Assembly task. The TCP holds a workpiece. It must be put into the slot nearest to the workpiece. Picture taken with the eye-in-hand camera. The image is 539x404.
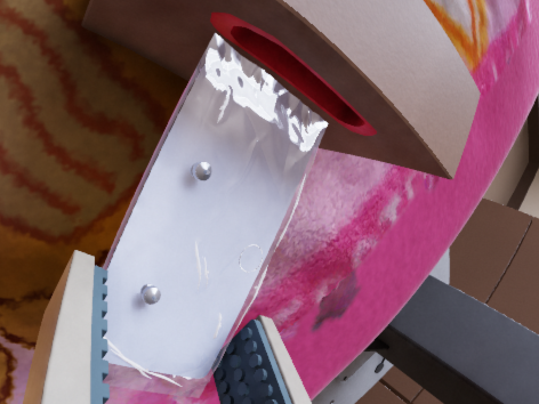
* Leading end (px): [278, 80]
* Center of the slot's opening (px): [305, 80]
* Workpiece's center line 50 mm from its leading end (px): [186, 278]
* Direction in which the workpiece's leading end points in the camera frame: [0.42, -0.90, -0.07]
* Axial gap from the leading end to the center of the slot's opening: 1.2 mm

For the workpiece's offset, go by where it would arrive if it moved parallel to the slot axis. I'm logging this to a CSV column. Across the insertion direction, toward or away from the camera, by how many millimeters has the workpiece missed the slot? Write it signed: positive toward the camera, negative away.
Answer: -4.5

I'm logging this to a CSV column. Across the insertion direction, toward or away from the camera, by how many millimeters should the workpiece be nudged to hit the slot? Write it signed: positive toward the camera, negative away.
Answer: 4.5

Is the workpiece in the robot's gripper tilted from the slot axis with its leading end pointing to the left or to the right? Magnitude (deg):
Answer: Left, 1°

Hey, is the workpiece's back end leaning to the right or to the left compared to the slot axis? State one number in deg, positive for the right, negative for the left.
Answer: 1

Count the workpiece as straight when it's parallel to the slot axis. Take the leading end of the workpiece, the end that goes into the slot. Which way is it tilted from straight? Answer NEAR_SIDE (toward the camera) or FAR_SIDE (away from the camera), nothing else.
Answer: FAR_SIDE

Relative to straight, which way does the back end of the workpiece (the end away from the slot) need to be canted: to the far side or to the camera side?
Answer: Far side
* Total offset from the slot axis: 7.1 mm
